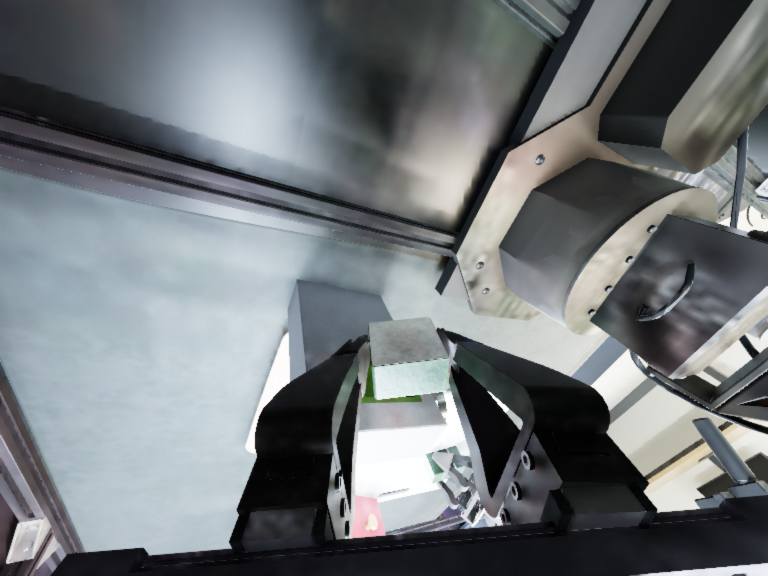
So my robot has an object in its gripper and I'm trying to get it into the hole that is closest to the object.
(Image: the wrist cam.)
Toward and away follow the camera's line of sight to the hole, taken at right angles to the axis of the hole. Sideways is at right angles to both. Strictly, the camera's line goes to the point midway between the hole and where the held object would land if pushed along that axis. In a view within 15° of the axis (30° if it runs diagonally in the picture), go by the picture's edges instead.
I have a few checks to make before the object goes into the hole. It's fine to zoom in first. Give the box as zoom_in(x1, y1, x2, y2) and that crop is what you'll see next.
zoom_in(340, 300, 580, 540)
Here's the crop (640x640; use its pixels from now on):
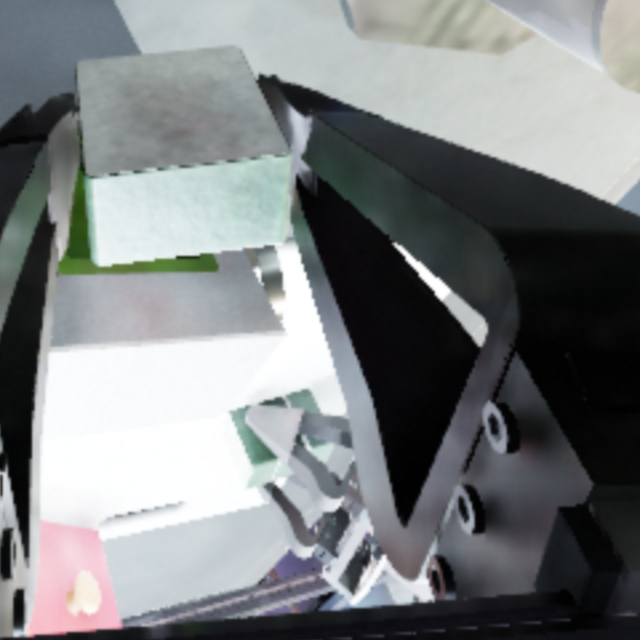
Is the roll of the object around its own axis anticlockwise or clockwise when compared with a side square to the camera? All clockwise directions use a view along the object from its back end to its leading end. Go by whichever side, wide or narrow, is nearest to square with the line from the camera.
anticlockwise
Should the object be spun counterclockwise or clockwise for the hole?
Counterclockwise
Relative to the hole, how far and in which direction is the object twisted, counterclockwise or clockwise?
It's twisted 14° clockwise.
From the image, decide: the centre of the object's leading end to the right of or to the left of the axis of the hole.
right
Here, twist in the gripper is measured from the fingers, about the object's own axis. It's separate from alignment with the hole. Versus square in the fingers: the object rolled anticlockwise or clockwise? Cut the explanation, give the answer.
anticlockwise
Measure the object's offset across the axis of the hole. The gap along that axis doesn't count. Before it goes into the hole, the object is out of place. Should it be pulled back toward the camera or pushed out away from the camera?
Pushed out
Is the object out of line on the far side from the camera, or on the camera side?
On the camera side, 23 mm.
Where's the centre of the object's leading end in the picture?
(173,187)
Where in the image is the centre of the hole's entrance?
(113,193)
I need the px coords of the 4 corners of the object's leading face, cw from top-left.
(81,139), (237,122), (288,246), (92,270)
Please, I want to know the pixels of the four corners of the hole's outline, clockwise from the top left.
(30,132), (149,142), (203,258), (67,259)
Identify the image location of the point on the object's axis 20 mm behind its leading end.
(171,106)
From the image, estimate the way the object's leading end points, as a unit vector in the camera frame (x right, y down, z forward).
[0.06, 0.91, 0.41]
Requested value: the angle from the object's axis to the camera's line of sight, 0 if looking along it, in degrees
48°
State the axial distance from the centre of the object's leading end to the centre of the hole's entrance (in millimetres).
30 mm
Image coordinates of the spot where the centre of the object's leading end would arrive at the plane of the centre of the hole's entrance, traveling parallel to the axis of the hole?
(116,278)
